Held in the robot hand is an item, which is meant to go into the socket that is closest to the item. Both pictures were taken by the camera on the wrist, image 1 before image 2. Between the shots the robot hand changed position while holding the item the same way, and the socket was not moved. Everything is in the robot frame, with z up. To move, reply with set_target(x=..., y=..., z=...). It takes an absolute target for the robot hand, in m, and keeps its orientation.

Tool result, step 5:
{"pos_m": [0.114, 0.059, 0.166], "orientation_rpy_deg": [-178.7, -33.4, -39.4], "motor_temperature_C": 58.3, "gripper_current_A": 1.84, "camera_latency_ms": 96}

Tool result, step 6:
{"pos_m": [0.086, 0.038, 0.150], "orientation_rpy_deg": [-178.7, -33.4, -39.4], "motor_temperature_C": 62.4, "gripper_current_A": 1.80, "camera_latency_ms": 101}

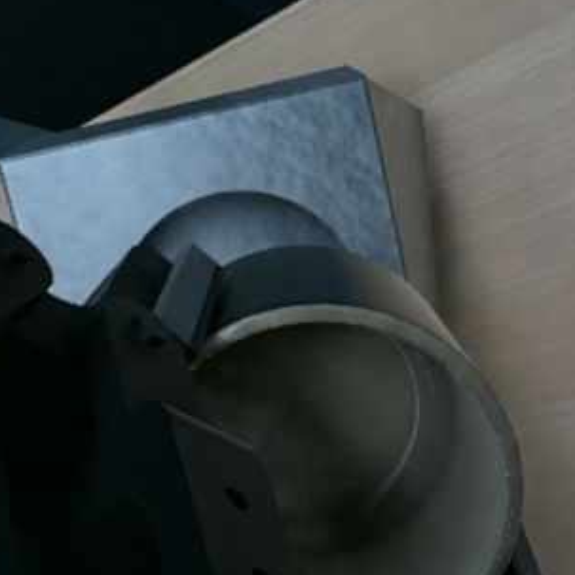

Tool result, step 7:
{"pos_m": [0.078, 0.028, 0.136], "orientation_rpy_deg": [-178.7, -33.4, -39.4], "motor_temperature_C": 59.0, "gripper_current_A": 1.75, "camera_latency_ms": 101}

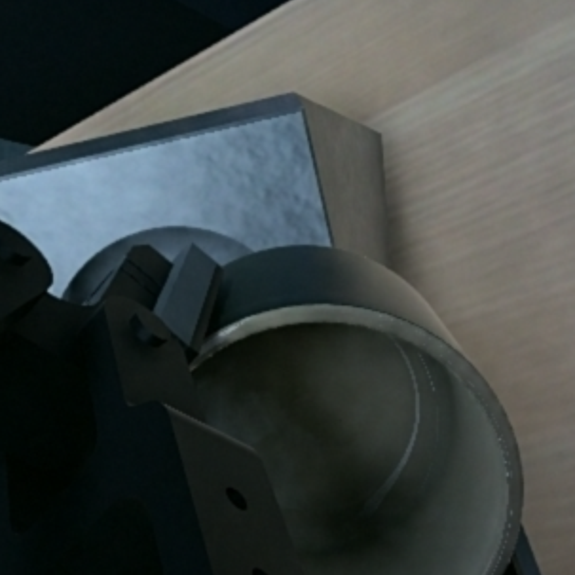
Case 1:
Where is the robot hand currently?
[0.078, 0.028, 0.136]
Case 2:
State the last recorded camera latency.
101 ms
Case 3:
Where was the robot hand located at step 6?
[0.086, 0.038, 0.150]
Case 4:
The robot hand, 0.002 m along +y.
set_target(x=0.078, y=0.030, z=0.136)
